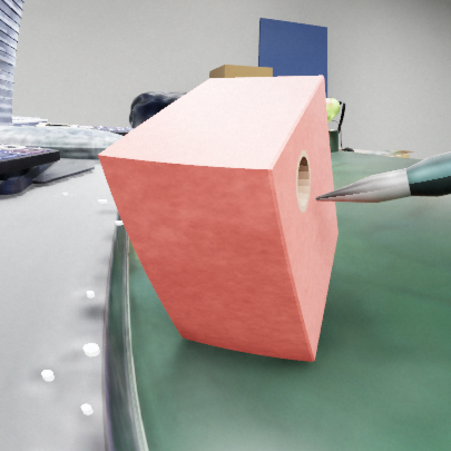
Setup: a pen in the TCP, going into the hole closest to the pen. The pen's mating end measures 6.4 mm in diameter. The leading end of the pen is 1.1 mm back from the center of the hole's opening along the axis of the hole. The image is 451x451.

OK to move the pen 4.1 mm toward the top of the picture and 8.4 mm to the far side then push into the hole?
No. That move goes the wrong way. Swing the pen's back end 10° toward the bottom of the picture and 5° to the far side, pivoting on its leading end. Move the pen 4.1 mm toward the top of the picture and 8.4 mm to the near side. Then guide it straight in.
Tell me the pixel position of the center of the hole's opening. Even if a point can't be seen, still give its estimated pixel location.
(303, 181)
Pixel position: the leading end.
(316, 198)
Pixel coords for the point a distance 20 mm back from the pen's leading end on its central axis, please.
(398, 184)
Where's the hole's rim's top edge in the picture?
(304, 156)
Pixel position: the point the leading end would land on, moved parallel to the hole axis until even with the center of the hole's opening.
(311, 198)
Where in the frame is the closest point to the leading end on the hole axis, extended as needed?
(308, 181)
